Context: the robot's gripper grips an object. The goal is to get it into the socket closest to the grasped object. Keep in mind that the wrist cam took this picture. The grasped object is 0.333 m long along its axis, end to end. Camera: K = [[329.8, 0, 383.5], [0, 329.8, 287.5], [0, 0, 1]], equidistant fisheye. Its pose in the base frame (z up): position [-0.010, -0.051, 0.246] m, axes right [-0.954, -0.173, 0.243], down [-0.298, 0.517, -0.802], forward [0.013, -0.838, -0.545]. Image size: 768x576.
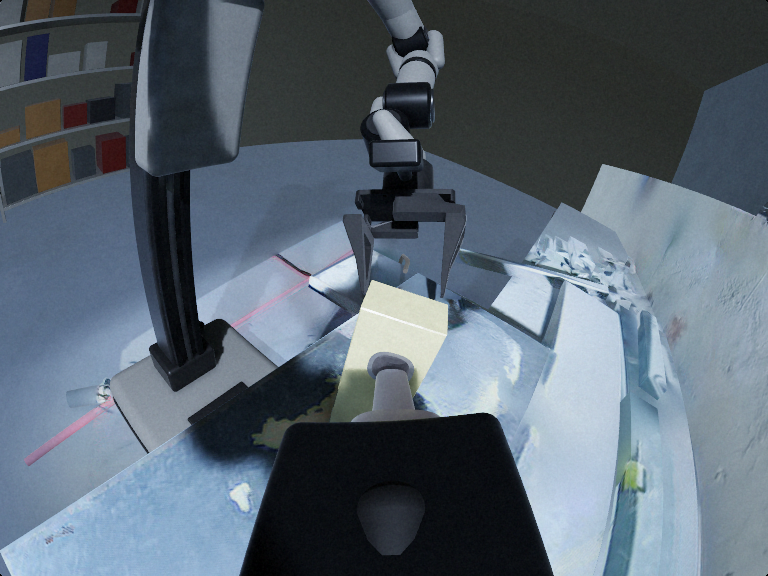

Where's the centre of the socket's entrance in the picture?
(390, 369)
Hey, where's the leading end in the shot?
(391, 376)
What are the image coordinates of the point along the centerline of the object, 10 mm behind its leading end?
(392, 393)
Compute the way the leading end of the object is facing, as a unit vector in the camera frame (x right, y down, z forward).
[-0.04, -0.71, 0.71]
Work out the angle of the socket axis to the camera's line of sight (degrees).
46 degrees
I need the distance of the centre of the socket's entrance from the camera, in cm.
18.6 cm
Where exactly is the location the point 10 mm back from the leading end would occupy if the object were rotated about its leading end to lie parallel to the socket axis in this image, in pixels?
(388, 390)
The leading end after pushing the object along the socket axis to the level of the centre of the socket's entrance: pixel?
(393, 366)
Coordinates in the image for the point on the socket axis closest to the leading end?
(388, 379)
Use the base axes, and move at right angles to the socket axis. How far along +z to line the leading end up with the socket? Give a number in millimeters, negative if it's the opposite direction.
-3
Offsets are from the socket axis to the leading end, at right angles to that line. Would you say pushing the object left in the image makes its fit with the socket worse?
No
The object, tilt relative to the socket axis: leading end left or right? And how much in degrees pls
Left, 14 degrees
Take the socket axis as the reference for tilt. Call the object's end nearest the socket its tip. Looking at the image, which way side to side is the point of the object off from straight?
Left
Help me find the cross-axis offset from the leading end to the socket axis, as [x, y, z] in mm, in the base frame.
[1.0, 0.0, -3.0]
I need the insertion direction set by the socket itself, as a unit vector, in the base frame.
[0.00, -1.00, 0.00]
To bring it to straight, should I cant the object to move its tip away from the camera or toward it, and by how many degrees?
Tip away from the camera, 12°
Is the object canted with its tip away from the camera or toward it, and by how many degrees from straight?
Tip toward the camera, 12°
